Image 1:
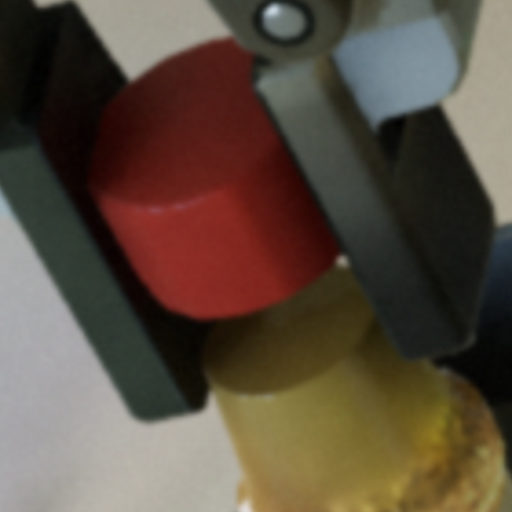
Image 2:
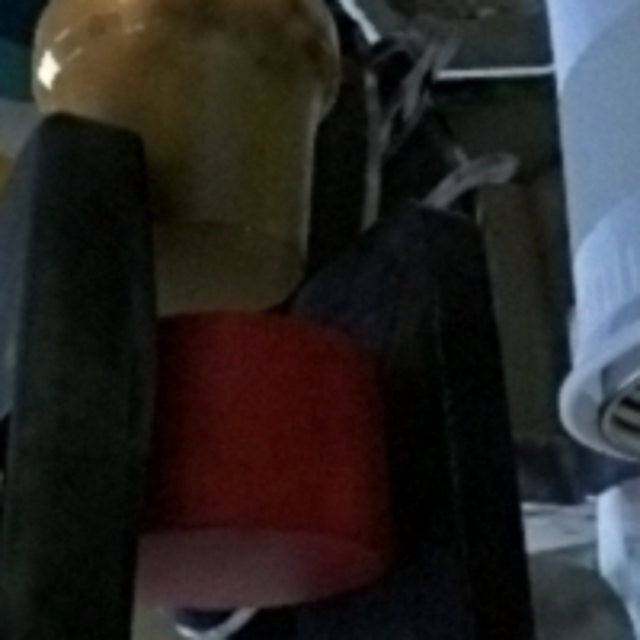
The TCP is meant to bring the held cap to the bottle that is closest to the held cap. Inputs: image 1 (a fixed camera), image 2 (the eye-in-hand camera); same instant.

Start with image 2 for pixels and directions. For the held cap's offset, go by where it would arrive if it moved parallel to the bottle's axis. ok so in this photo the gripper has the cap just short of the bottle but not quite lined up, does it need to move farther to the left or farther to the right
farther to the left
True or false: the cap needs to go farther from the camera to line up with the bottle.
True
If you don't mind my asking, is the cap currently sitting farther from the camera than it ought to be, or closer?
closer
